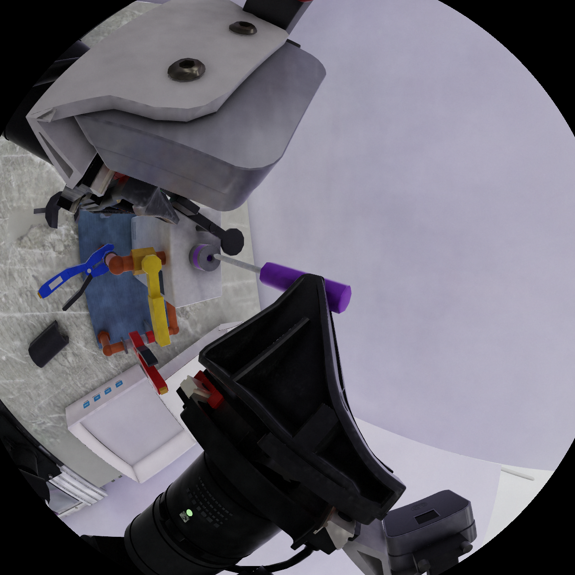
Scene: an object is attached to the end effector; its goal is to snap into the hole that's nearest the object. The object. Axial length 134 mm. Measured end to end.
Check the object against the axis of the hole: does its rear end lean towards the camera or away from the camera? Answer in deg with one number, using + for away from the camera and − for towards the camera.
1.9
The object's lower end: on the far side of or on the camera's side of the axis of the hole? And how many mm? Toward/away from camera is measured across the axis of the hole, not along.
7.9 mm to the camera's side
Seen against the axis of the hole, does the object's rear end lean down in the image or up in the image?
down
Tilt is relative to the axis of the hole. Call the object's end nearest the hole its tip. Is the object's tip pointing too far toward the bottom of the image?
No
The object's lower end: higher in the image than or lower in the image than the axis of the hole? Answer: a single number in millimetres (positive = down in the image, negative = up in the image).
-3.7
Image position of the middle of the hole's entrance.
(210, 258)
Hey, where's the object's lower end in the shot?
(214, 255)
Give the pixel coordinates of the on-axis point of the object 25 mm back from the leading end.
(230, 260)
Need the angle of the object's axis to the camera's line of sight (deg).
35.7
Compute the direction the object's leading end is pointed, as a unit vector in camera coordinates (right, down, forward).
[-0.78, -0.28, 0.56]
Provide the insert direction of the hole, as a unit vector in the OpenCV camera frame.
[-0.78, -0.21, 0.59]
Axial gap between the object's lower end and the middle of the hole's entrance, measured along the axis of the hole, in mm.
18.3 mm
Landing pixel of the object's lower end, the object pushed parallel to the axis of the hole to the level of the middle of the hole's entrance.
(205, 253)
